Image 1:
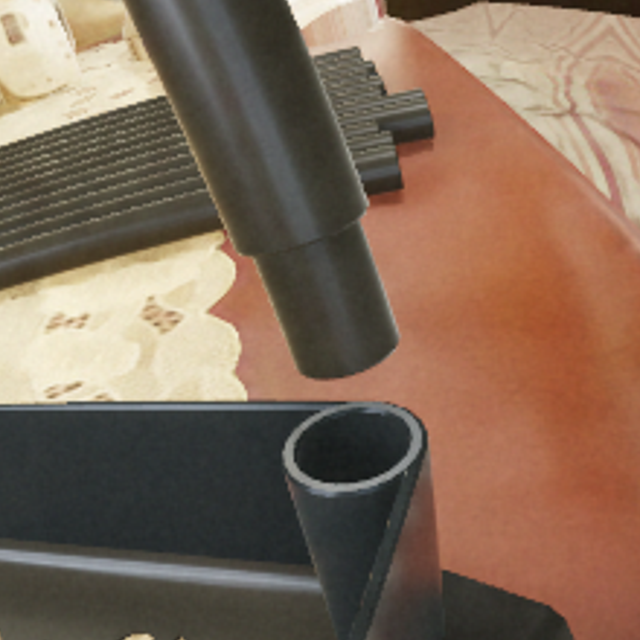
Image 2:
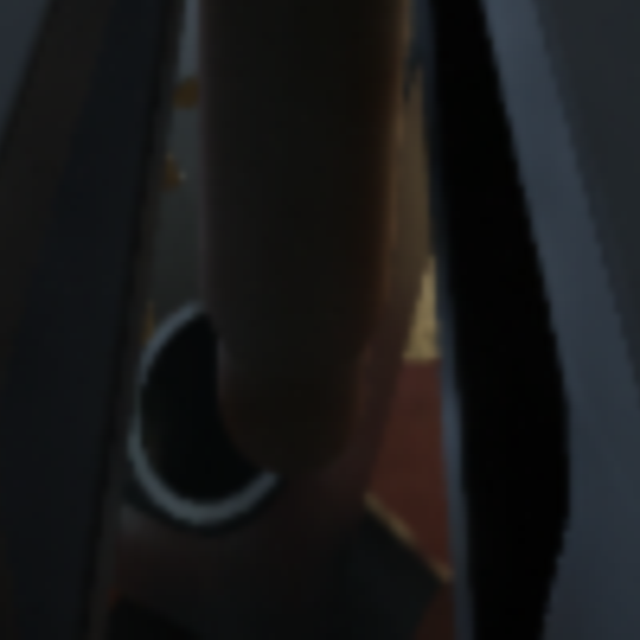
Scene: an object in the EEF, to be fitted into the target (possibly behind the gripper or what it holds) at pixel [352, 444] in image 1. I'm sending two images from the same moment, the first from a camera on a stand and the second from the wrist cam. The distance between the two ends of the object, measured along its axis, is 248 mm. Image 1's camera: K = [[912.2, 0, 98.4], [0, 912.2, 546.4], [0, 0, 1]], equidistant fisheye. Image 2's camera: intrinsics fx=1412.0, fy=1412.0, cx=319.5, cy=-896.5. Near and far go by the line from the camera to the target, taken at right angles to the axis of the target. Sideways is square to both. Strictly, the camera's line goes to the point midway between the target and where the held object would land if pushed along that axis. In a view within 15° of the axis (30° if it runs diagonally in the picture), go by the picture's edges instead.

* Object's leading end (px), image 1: (349, 355)
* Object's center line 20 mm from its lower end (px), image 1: (293, 206)
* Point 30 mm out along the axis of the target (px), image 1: (295, 218)
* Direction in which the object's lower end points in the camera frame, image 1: [0.42, 0.79, 0.45]
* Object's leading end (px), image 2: (292, 388)
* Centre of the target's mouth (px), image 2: (214, 401)
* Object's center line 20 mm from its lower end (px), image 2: (295, 248)
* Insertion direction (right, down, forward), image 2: [0.14, 0.88, 0.45]
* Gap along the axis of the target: 7.0 mm
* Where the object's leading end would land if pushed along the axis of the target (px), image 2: (303, 423)
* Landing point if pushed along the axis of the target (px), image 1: (359, 400)

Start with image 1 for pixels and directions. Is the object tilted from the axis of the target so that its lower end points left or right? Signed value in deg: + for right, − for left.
6

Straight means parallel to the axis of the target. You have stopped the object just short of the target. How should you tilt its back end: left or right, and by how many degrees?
Right, 6°

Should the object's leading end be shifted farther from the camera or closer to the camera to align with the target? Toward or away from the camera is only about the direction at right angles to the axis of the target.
Closer

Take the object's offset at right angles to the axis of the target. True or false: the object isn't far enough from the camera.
False

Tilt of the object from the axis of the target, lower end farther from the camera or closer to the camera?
Closer

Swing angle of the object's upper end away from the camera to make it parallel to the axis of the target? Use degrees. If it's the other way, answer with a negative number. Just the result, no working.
-10

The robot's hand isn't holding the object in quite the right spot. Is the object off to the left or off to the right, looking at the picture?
It's off to the right.

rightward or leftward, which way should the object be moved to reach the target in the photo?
leftward
